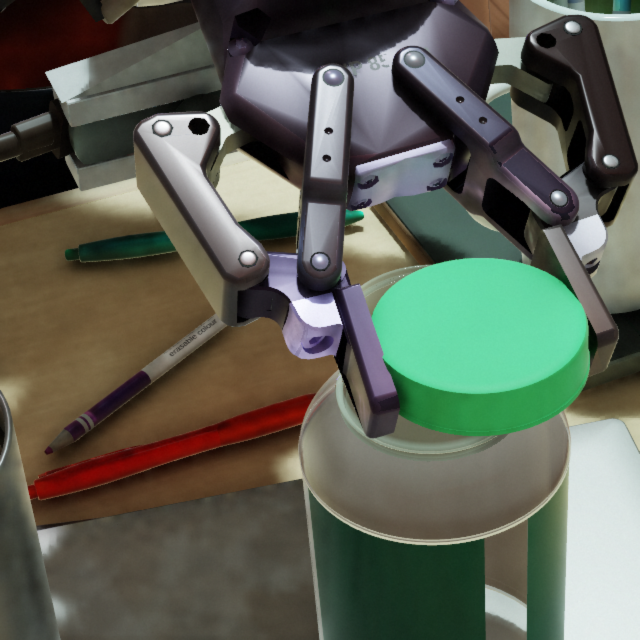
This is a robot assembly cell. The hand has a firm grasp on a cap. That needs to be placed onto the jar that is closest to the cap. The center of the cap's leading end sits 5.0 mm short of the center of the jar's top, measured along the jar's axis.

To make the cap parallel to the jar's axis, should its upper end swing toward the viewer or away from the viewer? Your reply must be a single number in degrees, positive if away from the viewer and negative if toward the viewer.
0
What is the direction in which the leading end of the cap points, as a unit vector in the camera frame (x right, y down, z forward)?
[0.07, 0.78, 0.63]
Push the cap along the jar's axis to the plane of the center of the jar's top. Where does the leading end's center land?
[478, 375]
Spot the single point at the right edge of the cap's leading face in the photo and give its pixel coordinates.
[589, 358]
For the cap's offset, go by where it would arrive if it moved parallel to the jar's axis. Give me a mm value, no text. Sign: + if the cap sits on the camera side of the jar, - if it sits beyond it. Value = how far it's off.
24
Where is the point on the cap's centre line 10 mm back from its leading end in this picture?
[478, 332]
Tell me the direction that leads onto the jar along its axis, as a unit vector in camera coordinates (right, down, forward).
[0.07, 0.77, 0.63]
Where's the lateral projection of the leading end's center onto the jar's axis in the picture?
[428, 306]
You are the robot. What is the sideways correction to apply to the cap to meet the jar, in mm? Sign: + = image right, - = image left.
-13 mm
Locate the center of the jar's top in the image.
[429, 319]
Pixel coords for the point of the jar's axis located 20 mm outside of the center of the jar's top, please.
[427, 263]
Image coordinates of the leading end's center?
[478, 361]
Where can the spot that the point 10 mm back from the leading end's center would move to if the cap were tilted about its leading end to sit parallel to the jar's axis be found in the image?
[478, 332]
